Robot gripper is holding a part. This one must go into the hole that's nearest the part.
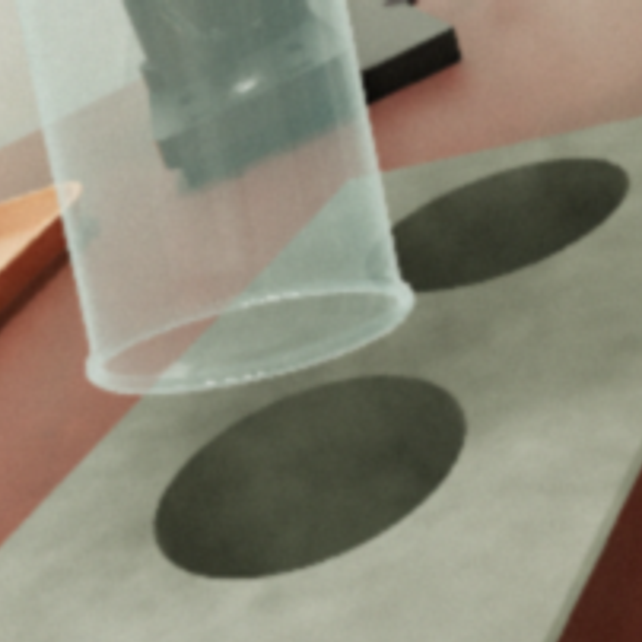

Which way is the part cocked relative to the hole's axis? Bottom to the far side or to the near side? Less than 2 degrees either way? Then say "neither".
Near side

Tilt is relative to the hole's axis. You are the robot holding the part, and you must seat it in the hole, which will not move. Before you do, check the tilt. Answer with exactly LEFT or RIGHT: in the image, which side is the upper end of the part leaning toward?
RIGHT

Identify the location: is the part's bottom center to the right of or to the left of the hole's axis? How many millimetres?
0 mm

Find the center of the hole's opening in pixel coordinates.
(302, 468)

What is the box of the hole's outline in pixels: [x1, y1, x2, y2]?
[153, 375, 466, 579]

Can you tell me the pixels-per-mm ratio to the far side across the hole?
4.8

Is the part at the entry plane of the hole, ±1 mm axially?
No

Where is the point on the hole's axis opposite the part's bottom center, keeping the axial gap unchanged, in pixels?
(246, 339)

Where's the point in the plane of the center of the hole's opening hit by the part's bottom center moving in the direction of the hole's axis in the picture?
(303, 467)
